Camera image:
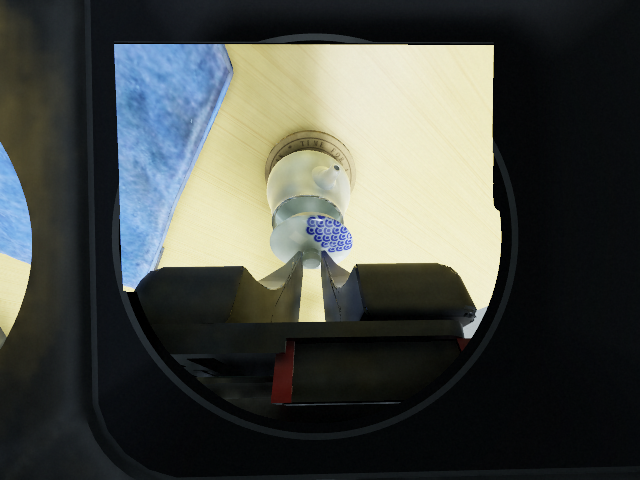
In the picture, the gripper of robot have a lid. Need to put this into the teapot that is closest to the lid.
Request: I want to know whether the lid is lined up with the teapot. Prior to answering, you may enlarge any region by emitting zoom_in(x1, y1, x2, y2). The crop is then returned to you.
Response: zoom_in(250, 170, 390, 310)
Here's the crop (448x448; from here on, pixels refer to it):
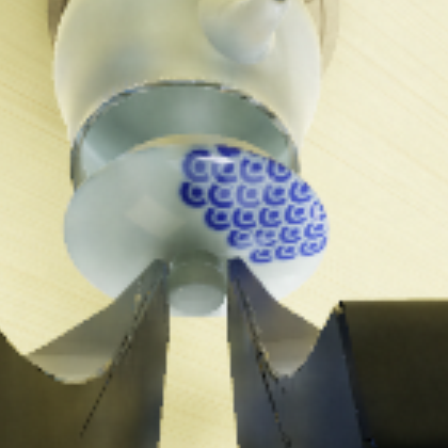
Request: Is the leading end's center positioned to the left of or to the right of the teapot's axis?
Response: Right
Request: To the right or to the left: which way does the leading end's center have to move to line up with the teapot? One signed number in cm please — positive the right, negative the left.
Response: -0.3
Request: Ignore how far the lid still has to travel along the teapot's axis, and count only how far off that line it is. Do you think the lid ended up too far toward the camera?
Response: Yes
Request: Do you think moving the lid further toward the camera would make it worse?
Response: Yes
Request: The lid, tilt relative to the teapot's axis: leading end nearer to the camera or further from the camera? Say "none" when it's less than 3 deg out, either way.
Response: Nearer
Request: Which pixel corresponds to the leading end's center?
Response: [197, 208]
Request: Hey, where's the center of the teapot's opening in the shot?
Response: [185, 179]
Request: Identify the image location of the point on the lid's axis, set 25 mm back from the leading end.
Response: [196, 290]
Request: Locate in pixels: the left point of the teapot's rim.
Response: [76, 176]
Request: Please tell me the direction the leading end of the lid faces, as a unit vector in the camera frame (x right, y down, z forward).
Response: [-0.01, -0.75, 0.66]
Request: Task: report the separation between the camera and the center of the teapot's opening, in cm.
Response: 18.5 cm
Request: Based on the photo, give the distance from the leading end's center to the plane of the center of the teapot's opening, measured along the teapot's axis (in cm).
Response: 1.5 cm
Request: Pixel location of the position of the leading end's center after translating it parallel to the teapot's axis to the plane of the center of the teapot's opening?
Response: [197, 169]
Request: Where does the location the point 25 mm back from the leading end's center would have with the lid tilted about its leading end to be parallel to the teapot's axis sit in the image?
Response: [196, 284]
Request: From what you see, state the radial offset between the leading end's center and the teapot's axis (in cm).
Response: 0.5 cm
